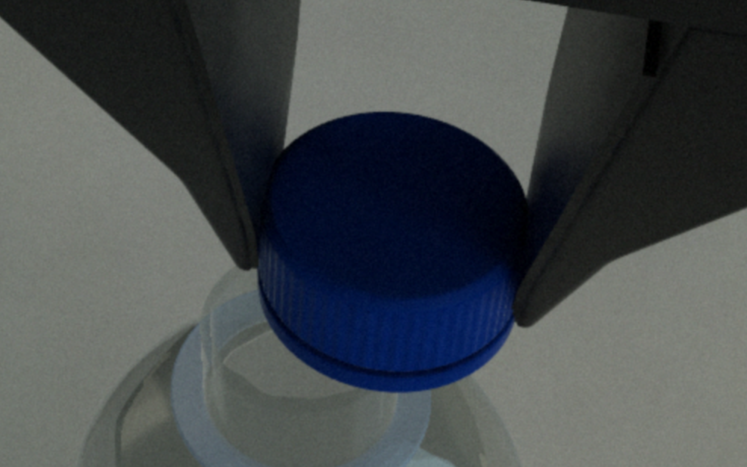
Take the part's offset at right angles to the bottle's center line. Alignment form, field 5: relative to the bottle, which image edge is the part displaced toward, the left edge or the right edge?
Right edge
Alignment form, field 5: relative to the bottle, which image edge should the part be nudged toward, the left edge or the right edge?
Left edge
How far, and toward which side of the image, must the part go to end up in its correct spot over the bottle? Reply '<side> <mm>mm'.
left 9.7mm
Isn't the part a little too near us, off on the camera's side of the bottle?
No
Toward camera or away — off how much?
3.9 mm away from the camera.
